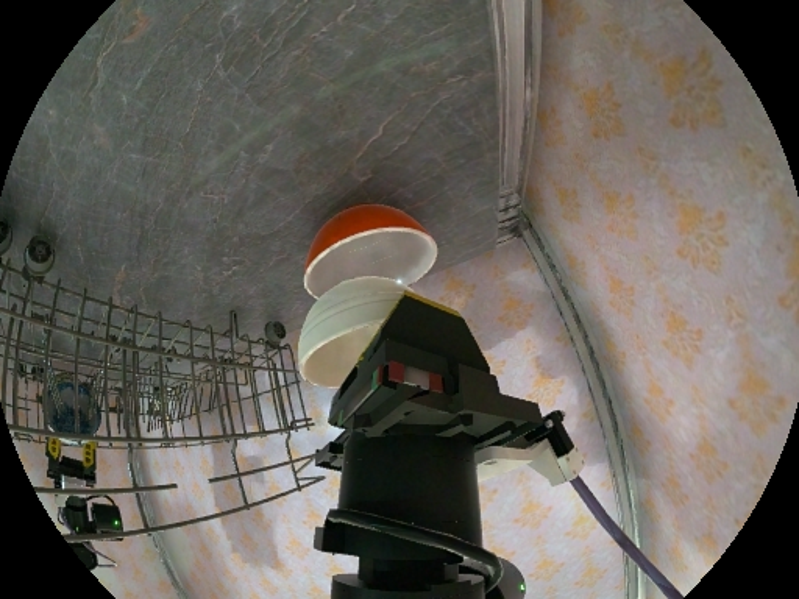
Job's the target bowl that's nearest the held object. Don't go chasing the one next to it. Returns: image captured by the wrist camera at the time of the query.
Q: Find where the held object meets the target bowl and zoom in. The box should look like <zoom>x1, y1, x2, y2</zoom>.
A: <zoom>180, 140, 480, 440</zoom>
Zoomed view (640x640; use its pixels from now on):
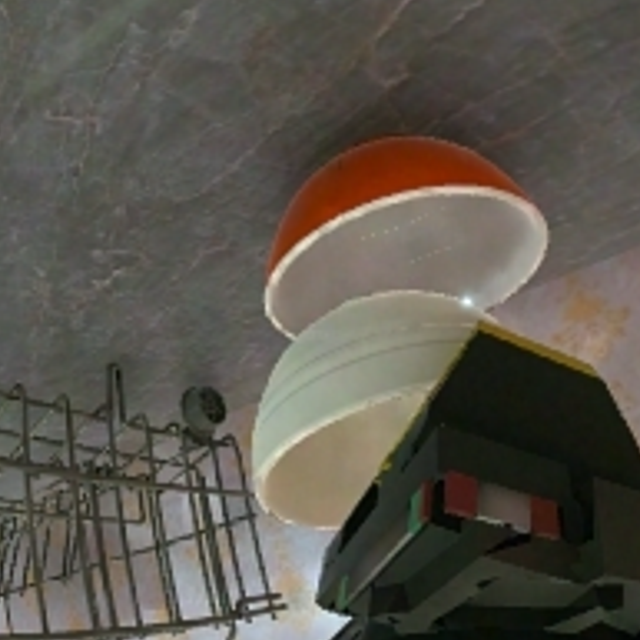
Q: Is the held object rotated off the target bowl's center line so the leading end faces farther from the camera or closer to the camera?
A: Farther
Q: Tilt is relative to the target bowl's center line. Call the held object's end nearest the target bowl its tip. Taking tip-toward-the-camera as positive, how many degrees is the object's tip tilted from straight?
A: -11.2 degrees
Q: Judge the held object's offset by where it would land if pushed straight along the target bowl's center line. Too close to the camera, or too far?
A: Too far.
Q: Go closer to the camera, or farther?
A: Closer.
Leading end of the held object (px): (376,330)
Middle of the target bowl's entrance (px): (411,283)
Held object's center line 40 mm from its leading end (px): (399,414)
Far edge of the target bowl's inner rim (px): (422,336)
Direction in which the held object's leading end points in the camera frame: [-0.29, -0.80, 0.53]
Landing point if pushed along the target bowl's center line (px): (370,306)
